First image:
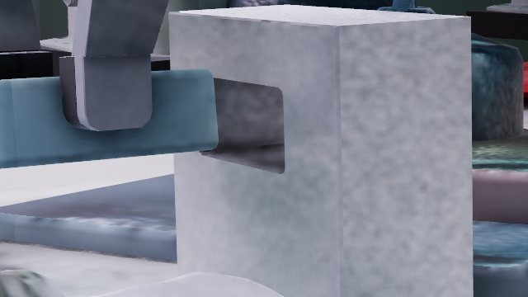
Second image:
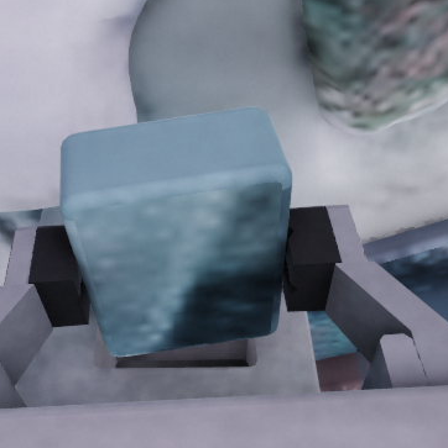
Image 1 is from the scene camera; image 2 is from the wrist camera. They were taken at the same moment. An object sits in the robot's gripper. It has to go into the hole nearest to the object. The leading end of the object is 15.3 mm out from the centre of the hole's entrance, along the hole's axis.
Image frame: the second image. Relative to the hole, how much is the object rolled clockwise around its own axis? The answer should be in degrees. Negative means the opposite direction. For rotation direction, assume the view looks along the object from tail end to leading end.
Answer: -8

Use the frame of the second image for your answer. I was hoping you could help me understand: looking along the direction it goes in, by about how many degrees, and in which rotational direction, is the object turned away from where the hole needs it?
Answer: 8° counterclockwise

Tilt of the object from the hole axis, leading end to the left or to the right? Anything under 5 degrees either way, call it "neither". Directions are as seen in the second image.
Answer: neither

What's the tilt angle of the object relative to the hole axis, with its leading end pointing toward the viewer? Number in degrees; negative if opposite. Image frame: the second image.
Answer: -1

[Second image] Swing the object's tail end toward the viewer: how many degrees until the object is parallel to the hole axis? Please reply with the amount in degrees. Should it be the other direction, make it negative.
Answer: -1

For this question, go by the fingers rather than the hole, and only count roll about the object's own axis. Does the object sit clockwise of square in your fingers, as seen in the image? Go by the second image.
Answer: No

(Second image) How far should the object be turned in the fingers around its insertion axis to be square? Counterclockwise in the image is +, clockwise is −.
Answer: -5°

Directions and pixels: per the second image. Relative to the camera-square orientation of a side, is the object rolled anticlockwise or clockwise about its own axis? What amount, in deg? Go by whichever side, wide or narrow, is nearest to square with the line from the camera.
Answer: anticlockwise, 1 degree

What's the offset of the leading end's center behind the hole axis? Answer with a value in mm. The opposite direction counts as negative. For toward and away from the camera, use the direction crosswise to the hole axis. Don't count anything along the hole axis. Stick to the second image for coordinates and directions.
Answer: -4.4

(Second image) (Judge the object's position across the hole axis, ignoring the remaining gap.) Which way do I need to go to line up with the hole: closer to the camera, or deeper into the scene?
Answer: Deeper into the scene.

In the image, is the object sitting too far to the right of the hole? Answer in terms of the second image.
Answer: Yes

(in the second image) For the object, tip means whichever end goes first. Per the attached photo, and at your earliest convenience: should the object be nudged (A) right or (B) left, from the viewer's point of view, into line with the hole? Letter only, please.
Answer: B
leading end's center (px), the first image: (179, 111)
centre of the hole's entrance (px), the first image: (238, 122)
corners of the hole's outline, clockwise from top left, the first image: (195, 74), (283, 88), (285, 175), (198, 154)
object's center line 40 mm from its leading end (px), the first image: (43, 121)
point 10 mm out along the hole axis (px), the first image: (206, 126)
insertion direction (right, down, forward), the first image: [0.86, -0.10, 0.50]
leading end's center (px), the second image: (188, 315)
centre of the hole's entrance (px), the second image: (174, 332)
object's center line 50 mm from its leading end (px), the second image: (171, 192)
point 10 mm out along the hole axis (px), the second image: (172, 314)
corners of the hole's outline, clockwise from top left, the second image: (99, 302), (251, 299), (257, 366), (91, 368)
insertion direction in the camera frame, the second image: [0.09, 0.69, 0.72]
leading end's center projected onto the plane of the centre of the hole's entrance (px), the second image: (190, 344)
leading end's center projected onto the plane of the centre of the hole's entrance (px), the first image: (229, 106)
